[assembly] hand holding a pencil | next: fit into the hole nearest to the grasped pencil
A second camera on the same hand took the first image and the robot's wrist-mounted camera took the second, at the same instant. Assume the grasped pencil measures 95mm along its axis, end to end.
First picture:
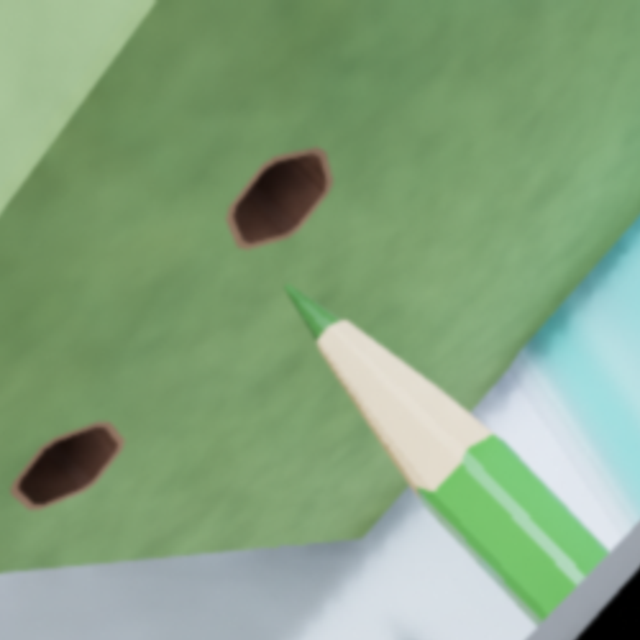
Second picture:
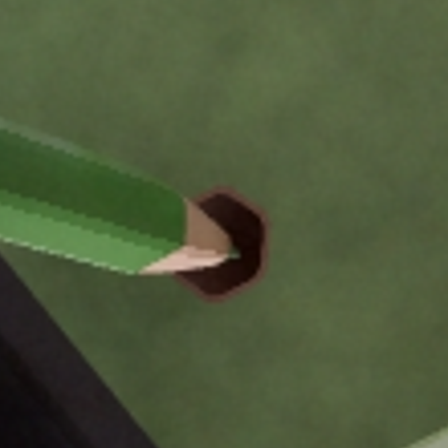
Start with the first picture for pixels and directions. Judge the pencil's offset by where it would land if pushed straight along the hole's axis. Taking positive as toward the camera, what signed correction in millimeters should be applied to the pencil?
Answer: -3 mm
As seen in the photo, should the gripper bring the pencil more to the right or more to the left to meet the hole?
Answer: It should bring it more to the right.
